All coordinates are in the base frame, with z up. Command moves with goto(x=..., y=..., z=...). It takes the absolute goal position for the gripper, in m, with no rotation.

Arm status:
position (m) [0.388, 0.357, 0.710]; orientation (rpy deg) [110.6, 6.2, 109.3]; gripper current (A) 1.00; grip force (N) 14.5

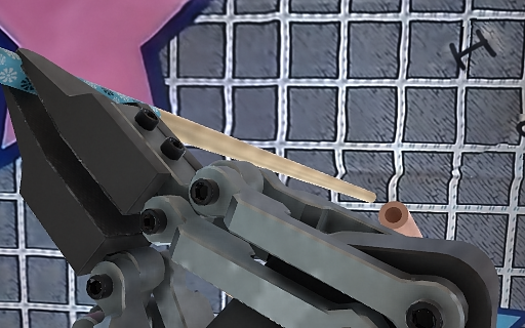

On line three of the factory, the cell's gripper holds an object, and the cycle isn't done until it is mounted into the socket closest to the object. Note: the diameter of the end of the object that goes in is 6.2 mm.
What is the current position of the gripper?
[0.388, 0.357, 0.710]
